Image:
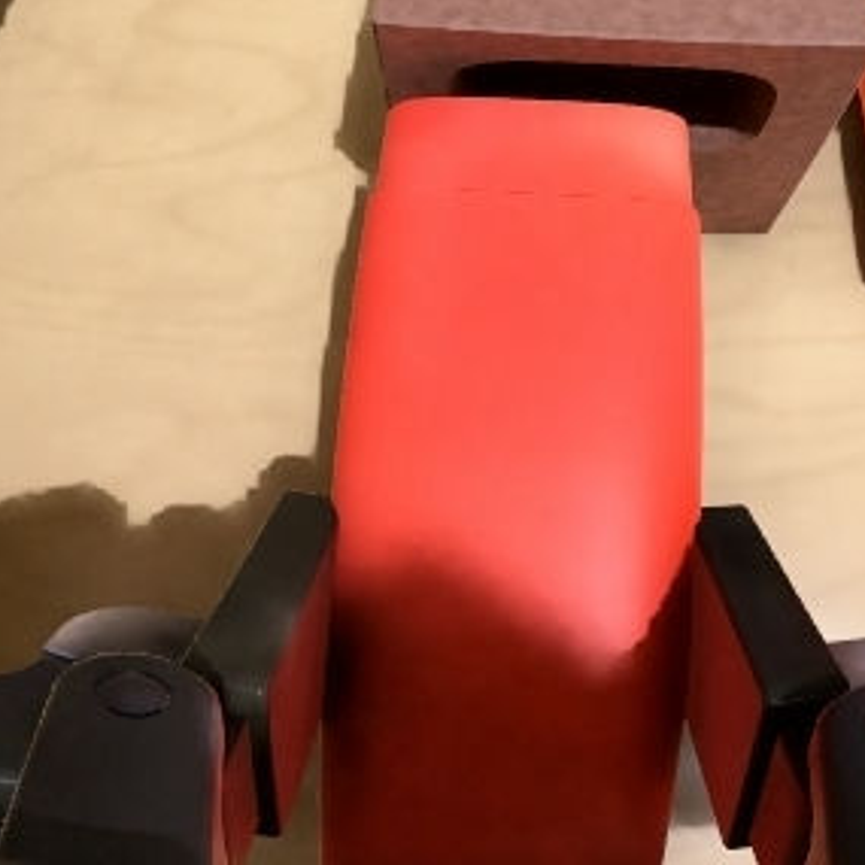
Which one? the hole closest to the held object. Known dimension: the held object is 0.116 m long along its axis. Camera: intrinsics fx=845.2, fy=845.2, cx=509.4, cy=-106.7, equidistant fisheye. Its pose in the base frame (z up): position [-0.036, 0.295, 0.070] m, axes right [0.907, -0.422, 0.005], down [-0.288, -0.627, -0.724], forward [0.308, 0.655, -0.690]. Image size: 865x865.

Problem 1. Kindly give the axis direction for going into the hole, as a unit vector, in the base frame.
[0.48, 0.88, 0.00]

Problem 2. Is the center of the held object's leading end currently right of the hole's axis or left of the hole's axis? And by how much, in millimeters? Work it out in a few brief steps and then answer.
Leading end at x=537, y=131, hole at x=612, y=111
Gap along the axis ≈ 3.9 mm
Pushed straight in, it lands at x=538, y=107
Its miss has a component of 73.6 px left
Scale that way ≈ 7.19 px/mm
Offset = 73.6 / 7.19 = 10.2 mm
=> 10.2 mm left

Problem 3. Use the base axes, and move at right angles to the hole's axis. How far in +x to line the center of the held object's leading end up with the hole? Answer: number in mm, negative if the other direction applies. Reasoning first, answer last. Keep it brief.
Move right ≈ 10.2 mm, along [0.87, -0.48, 0.05]
Move away from the camera ≈ 0.5 mm, along [0.05, -0.03, -1.00]
x: 10.2 × 0.87 + 0.5 × 0.05 = 8.9 mm
=> 8.9

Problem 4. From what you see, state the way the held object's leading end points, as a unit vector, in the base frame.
[0.48, 0.88, 0.04]

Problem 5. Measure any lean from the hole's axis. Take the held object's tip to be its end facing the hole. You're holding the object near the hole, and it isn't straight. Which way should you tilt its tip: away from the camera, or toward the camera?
away

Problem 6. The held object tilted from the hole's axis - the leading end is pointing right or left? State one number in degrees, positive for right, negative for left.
0

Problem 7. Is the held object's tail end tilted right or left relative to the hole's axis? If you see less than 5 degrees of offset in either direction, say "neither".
neither

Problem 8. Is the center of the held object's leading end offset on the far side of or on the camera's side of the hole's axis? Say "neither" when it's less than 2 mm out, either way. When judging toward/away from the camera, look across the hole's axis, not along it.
neither
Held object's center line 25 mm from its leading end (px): x=527, y=306
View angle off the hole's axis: 58 degrees
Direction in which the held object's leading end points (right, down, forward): [0.06, -0.71, 0.70]
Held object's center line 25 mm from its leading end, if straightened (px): x=526, y=304
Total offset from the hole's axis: 10.3 mm
